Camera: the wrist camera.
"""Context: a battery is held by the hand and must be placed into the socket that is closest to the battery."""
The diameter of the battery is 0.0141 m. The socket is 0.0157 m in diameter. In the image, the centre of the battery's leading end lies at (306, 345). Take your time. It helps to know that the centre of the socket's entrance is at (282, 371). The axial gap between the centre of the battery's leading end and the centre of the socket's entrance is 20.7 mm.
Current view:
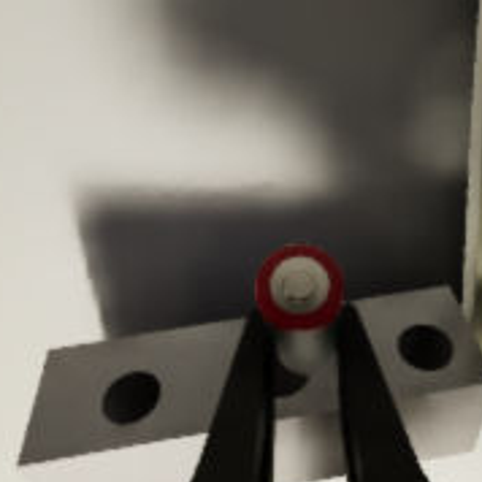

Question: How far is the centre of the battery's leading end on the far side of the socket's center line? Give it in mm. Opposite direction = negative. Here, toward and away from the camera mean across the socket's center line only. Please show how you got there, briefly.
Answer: Leading end at (306, 345), socket at (282, 371)
Gap along the axis ≈ 20.7 mm
Pushed straight in, it lands at (309, 390)
Its miss has a component of 22.8 px closer to the camera
Scale that way ≈ 3.26 px/mm
Offset = 22.8 / 3.26 = 7.0 mm
So: -7.0
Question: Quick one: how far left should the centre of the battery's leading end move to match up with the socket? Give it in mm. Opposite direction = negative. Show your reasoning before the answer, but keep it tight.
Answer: Leading end at (306, 345), socket at (282, 371)
Gap along the axis ≈ 20.7 mm
Pushed straight in, it lands at (309, 390)
Its miss has a component of 25.1 px right
Scale that way ≈ 3.64 px/mm
Offset = 25.1 / 3.64 = 6.9 mm
So: 6.9
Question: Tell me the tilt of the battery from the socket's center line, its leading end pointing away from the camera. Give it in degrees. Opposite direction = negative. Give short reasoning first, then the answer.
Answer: If it were straight, the battery would be seen about 35° from end-on
It's seen about 11° from end-on
Its rear end leans 35 - 11 = 24° closer to the camera, so its leading end points farther from the camera
So: 24
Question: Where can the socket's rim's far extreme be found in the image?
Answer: (280, 347)
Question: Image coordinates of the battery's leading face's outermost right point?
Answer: (334, 341)
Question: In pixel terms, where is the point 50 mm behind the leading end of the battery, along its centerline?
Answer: (299, 282)
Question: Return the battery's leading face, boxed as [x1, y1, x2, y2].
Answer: [277, 316, 335, 375]
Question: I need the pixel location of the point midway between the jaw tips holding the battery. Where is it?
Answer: (303, 318)
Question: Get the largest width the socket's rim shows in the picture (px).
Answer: 57 px
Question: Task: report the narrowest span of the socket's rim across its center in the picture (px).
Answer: 49 px
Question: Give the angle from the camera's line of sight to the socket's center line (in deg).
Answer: 33 degrees
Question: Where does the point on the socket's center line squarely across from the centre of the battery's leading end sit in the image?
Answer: (275, 325)
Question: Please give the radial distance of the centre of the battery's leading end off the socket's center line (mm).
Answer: 9.8 mm
